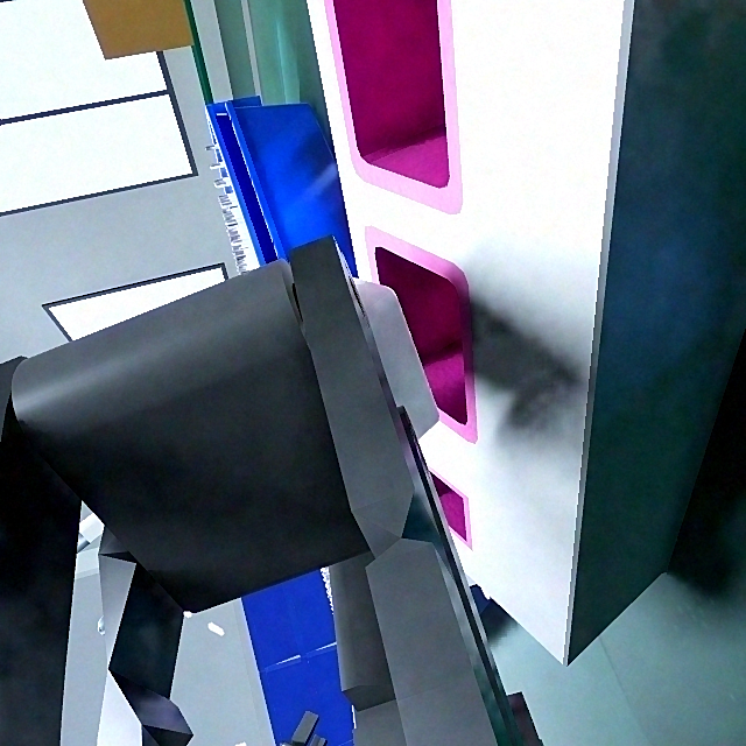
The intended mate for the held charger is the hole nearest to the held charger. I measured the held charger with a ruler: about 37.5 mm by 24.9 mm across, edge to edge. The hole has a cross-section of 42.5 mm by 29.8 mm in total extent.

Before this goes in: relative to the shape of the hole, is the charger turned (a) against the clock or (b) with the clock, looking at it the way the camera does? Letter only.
a
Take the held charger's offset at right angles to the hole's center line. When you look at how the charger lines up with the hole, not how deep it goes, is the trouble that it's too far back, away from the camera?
No
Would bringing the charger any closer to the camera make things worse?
Yes
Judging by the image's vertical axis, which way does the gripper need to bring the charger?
Down
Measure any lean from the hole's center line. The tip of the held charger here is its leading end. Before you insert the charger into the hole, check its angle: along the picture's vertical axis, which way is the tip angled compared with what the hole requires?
Up
